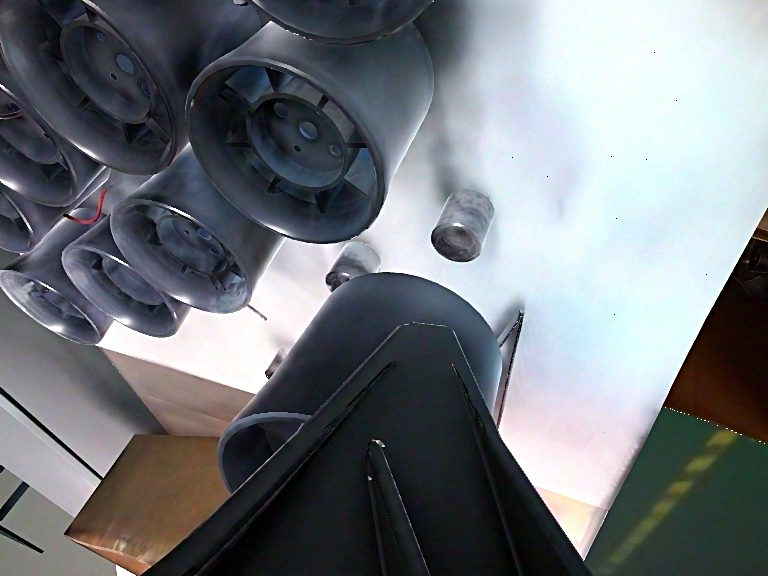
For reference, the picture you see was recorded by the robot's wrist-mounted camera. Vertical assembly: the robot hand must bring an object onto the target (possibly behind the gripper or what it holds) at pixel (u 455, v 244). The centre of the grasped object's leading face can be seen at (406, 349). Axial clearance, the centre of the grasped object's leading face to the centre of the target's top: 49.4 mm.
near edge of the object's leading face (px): (435, 281)

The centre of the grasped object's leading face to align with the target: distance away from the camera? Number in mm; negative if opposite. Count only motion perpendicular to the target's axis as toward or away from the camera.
+4.7

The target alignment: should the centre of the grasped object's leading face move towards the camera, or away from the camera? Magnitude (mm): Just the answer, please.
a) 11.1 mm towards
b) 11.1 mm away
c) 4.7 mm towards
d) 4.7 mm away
d

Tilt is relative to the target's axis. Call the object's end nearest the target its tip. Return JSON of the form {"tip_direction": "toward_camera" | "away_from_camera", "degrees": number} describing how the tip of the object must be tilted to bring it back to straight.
{"tip_direction": "toward_camera", "degrees": 11}
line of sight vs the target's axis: 45 degrees
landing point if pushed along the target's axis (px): (456, 233)
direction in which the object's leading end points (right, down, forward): [0.32, -0.58, 0.75]
